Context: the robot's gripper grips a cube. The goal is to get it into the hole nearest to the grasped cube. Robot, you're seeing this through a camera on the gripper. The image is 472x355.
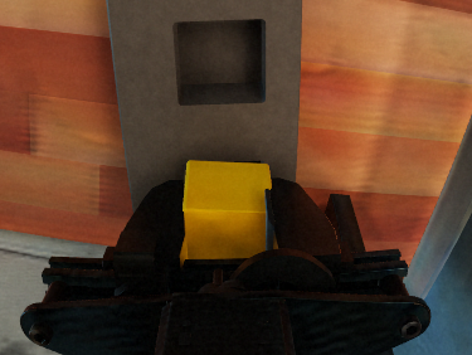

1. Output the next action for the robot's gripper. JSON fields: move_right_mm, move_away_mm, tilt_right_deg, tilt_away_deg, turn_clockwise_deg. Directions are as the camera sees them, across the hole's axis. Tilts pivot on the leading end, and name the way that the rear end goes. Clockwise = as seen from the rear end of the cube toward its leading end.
{"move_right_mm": -0.3, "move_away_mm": 4.4, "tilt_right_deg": 1, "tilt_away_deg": 0, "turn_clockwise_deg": -5}
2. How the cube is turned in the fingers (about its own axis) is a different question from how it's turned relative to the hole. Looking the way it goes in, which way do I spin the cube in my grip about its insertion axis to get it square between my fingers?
Counterclockwise
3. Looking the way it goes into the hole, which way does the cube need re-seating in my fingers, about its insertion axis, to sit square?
Counterclockwise
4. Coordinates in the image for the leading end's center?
(225, 193)
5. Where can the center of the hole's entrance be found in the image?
(224, 195)
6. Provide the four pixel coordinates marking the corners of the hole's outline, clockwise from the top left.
(182, 163), (265, 160), (263, 223), (187, 226)
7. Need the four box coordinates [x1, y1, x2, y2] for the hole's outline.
[182, 160, 265, 226]
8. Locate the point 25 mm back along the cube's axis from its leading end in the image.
(226, 240)
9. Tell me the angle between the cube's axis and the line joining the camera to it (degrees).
37 deg
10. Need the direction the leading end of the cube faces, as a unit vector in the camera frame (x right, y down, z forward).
[0.02, -0.42, 0.91]
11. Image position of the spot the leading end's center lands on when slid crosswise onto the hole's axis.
(225, 203)
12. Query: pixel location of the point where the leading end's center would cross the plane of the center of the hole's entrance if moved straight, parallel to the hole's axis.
(225, 185)
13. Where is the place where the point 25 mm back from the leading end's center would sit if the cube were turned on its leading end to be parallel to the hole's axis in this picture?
(227, 239)
